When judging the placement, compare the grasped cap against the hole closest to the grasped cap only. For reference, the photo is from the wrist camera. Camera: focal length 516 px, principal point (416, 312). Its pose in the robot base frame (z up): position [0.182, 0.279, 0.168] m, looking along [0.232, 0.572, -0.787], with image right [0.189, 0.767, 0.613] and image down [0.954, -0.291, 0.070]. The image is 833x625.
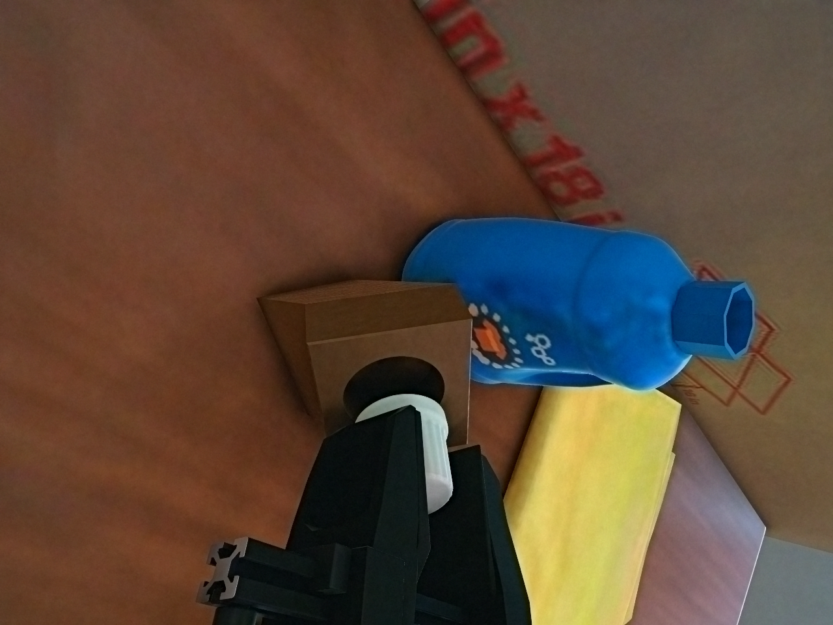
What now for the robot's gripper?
Tilt the grasped cap's back end 4 degrees nearer to the camera, pivoting on its leading end. Move the grasped cap 6.2 mm nearer to the camera. Then guide it straight in.
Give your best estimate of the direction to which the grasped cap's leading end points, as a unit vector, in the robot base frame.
[-0.48, 0.49, -0.73]
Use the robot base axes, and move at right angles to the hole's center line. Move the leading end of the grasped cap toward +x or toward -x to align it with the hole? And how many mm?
-x, 5.7 mm
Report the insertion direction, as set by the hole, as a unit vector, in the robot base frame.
[-0.41, 0.48, -0.78]
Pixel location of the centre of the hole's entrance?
(394, 395)
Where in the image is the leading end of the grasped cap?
(399, 422)
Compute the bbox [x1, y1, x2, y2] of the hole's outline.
[343, 356, 444, 430]
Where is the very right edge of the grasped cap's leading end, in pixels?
(444, 413)
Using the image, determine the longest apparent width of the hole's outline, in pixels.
103 px
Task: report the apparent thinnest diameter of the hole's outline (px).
72 px
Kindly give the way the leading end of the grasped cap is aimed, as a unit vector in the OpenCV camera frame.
[-0.17, -0.65, 0.74]
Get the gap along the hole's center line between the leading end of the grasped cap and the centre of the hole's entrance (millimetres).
4.6 mm
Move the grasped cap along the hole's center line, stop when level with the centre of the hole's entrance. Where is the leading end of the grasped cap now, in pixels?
(397, 410)
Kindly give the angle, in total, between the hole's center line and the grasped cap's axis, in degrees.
5 degrees
